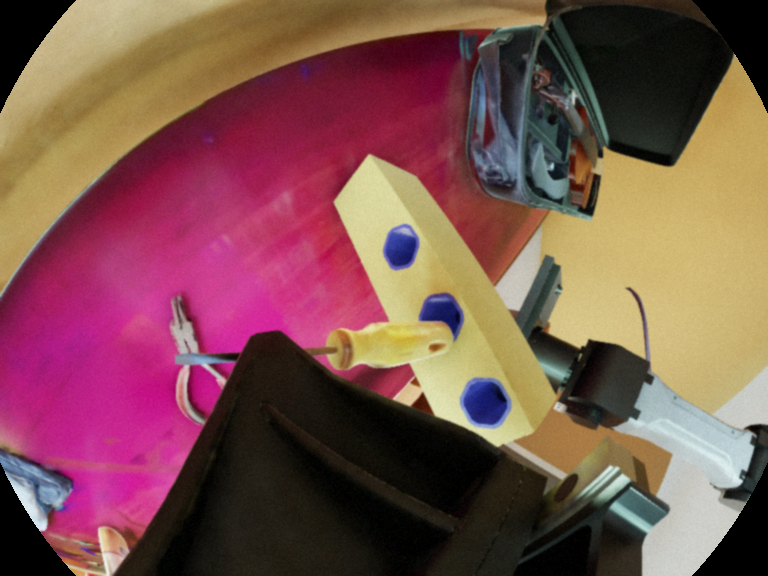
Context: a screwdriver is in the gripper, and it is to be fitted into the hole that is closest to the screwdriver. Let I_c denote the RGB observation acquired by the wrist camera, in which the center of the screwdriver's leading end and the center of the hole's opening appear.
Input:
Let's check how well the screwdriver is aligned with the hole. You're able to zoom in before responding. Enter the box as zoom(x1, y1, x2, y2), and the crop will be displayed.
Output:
zoom(290, 260, 460, 430)
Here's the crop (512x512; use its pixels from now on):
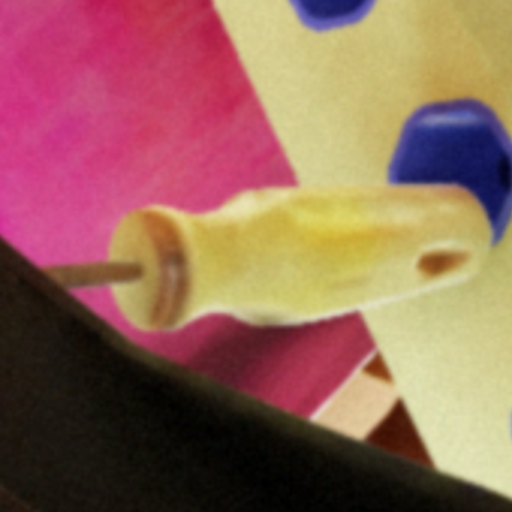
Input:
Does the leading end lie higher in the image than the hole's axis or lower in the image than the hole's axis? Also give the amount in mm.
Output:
Lower, 9.9 mm
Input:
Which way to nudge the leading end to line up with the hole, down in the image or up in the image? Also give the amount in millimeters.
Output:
Up, 9.9 mm
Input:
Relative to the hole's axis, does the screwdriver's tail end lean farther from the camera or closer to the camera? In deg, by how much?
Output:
Farther, 2°
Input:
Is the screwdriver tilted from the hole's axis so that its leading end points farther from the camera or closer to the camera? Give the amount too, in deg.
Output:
Closer, 2°
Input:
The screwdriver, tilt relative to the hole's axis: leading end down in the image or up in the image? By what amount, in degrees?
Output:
Down, 1°
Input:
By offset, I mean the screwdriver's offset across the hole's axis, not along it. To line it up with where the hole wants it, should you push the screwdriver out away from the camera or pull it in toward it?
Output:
Push out
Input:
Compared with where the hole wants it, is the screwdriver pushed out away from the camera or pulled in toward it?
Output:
Pulled in
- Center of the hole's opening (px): (452, 177)
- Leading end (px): (454, 232)
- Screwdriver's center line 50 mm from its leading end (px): (239, 259)
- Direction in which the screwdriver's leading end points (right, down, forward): [0.72, 0.05, 0.69]
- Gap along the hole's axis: 5.0 mm
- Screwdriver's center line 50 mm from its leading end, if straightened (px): (249, 267)
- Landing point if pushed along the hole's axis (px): (469, 229)
